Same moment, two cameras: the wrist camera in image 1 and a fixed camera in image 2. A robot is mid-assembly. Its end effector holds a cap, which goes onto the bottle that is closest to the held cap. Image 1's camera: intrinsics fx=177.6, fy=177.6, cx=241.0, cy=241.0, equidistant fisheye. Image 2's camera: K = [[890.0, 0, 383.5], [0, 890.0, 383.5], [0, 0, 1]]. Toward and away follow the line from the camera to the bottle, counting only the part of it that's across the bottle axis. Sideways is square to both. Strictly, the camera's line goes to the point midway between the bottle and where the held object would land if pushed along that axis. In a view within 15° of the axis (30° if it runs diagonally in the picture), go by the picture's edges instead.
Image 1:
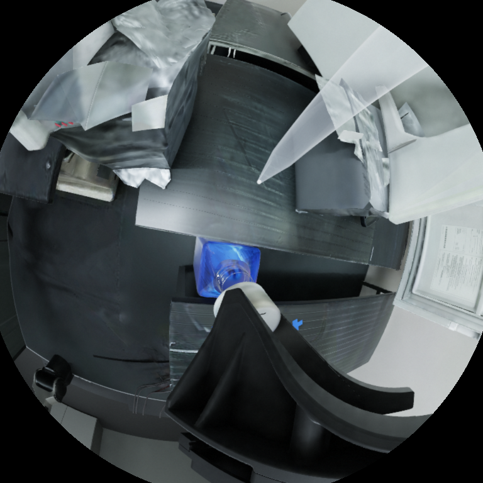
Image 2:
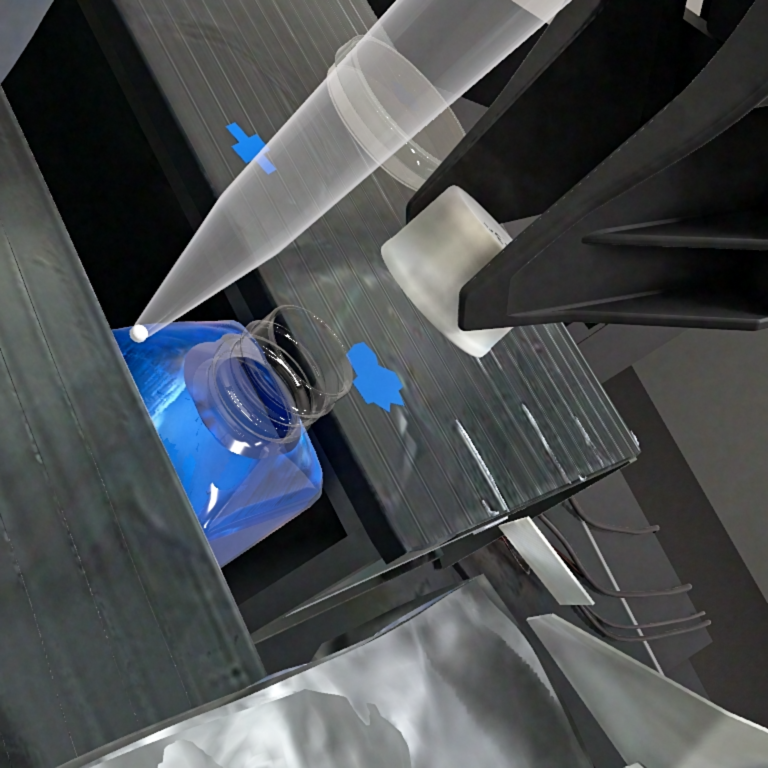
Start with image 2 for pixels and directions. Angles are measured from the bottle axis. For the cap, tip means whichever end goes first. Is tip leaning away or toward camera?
toward
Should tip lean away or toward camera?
away
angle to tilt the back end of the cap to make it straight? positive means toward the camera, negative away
+13.9°
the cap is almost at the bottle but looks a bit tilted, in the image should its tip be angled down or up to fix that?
its tip should be angled up.
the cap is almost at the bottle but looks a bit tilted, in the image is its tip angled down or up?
its tip is angled down.
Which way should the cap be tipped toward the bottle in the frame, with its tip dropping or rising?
rising
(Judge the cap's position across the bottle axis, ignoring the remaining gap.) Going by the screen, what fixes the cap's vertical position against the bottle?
Bring it higher
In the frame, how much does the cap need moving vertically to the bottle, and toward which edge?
11 mm, toward the top edge
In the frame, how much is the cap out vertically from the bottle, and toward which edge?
11 mm, toward the bottom edge
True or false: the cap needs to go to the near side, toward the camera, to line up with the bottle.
False
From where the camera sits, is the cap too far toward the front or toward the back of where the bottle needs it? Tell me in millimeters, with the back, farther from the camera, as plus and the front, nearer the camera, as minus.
-7 mm
